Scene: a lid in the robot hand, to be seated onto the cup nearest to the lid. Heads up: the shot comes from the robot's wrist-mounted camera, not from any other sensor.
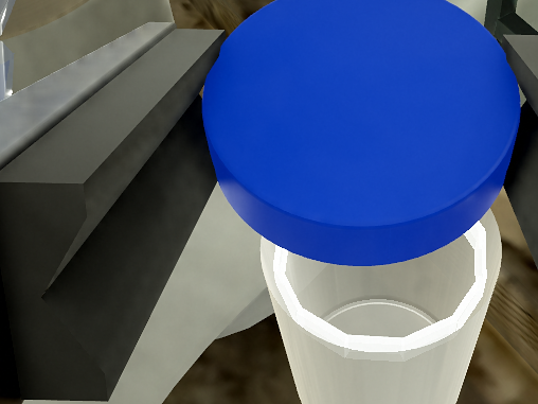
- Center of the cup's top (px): [380, 248]
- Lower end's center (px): [361, 134]
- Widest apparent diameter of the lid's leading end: 299 px
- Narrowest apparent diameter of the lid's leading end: 239 px
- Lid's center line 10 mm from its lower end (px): [361, 91]
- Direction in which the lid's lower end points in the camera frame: [-0.01, 0.54, 0.84]
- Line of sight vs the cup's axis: 33°
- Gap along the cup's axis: 31.9 mm
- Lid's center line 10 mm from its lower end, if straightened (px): [360, 88]
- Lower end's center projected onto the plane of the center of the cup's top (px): [362, 247]

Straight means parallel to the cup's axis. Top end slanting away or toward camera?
toward

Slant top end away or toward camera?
away

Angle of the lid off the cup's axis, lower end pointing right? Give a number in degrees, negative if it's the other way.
-1

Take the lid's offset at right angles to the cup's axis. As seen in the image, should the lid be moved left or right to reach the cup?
Right

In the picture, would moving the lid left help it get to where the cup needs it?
No
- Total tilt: 3°
